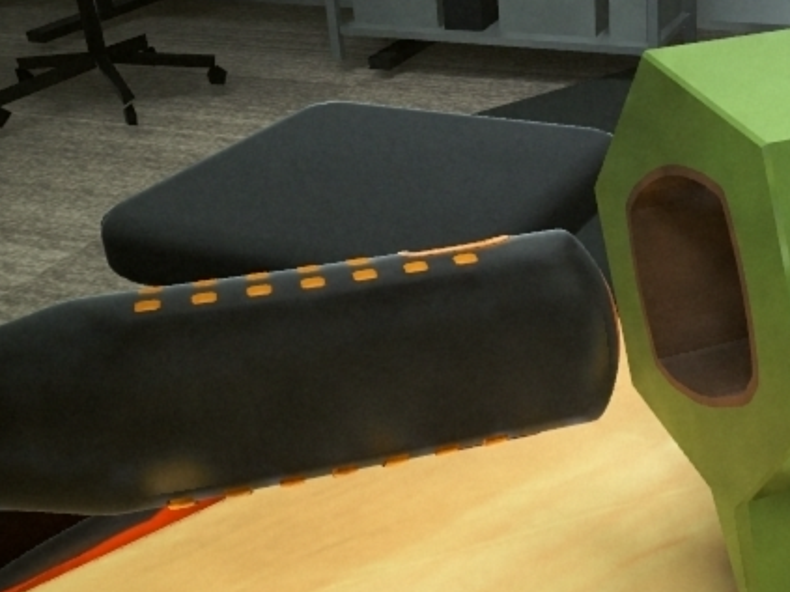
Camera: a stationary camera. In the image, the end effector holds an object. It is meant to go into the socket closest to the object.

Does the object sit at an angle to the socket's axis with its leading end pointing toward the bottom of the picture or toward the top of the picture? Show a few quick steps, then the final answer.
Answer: Leading end at (611,319)
50 mm back along its center line: (234,386)
If it were straight, that would be at (238,404)
The difference has a component of 18.9 px toward the top of the picture
At about 8.11 px/mm, that's 18.9 / 8.11 = 2.3 mm
Its rear end leans asin(2.3 / 50) = 3° that way, so its leading end points toward the bottom of the picture
Answer: Down

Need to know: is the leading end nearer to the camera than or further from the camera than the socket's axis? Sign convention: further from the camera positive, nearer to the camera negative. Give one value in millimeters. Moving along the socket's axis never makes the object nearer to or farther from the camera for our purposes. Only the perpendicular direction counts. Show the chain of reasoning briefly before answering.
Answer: Leading end at (611,319), socket at (686,286)
Gap along the axis ≈ 11.2 mm
Pushed straight in, it lands at (684,302)
Its miss has a component of 4.8 px further from the camera
Scale that way ≈ 2.94 px/mm
Offset = 4.8 / 2.94 = 1.6 mm
Answer: 1.6

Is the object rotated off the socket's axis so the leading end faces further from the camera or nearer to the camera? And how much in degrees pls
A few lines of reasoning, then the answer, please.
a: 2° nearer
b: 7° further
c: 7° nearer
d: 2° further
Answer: If it were straight, the object would be seen about 70° from end-on
It's seen about 72° from end-on
Its rear end leans 72 - 70 = 2° further from the camera, so its leading end points nearer to the camera
Answer: a
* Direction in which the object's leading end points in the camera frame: [0.95, -0.15, 0.28]
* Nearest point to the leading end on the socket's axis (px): (611,302)
